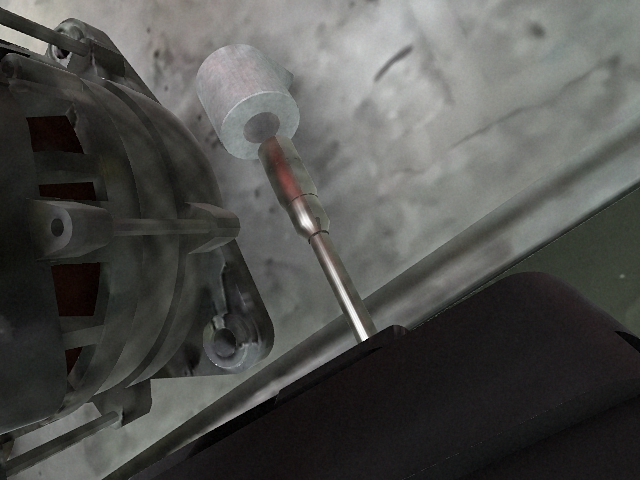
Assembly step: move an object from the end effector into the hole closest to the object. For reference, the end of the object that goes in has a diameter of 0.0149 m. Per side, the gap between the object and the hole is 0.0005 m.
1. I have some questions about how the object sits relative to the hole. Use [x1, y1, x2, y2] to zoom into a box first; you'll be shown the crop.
[180, 80, 360, 260]
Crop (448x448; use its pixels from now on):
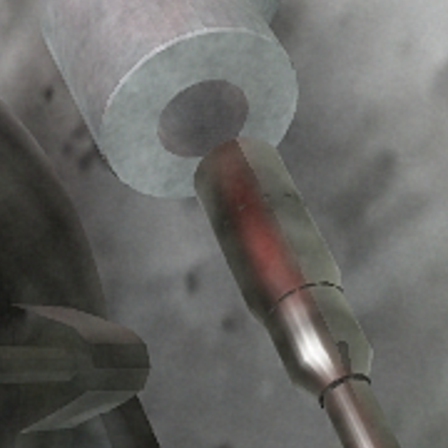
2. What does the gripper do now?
Tilt the object's rear end 3° right, pivoting on its leading end. Shift the object 2.5 mm towards the camera. Then slide it straight in.
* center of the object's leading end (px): [234, 169]
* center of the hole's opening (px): [203, 120]
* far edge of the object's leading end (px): [250, 195]
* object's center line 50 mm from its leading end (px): [357, 418]
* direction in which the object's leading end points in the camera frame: [-0.39, -0.79, 0.47]
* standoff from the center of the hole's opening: 10.1 mm
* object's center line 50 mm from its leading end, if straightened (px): [375, 410]
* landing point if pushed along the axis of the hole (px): [211, 128]
